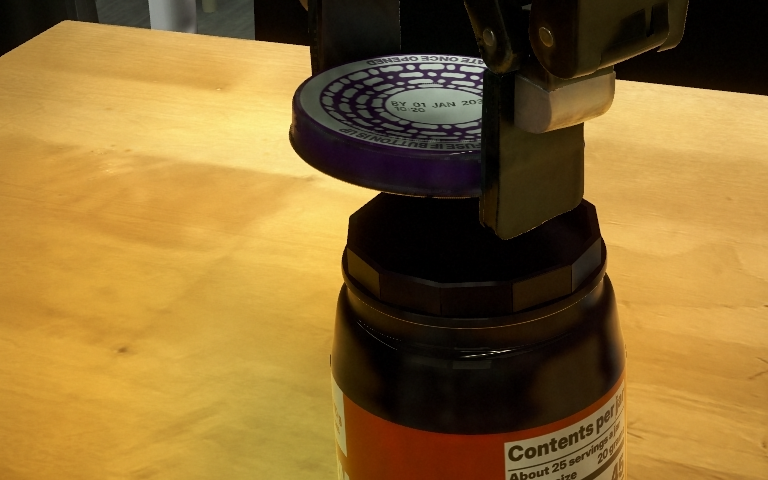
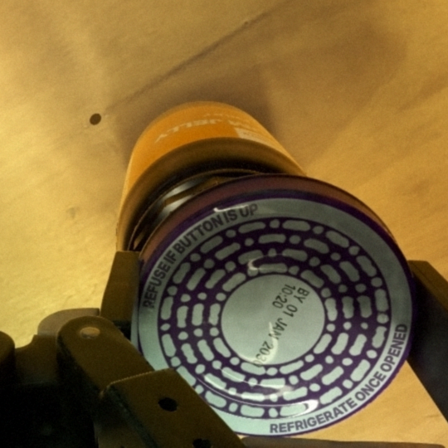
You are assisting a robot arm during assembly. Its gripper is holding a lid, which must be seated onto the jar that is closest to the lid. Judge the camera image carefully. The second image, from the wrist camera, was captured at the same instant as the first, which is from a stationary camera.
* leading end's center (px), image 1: [436, 139]
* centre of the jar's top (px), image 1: [472, 225]
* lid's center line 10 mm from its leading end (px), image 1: [438, 98]
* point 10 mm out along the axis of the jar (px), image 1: [470, 186]
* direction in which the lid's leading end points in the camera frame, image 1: [-0.03, 0.90, 0.43]
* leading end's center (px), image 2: [267, 301]
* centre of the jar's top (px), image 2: [234, 284]
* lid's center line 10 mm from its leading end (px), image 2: [274, 325]
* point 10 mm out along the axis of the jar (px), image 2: [239, 300]
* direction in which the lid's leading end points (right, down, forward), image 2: [0.03, -0.30, 0.95]
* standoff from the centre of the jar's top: 22 mm
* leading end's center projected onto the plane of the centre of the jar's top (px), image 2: [253, 266]
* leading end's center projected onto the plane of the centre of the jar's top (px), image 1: [440, 224]
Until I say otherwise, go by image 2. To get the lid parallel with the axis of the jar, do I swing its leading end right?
no
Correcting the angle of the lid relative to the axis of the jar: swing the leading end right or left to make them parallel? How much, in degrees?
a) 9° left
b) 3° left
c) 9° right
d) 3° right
b
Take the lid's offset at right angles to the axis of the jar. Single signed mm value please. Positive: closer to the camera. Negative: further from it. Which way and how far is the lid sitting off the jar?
3
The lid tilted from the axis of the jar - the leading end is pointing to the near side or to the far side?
near side
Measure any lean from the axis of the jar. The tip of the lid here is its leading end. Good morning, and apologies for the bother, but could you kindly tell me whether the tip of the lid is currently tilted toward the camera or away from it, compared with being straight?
Toward
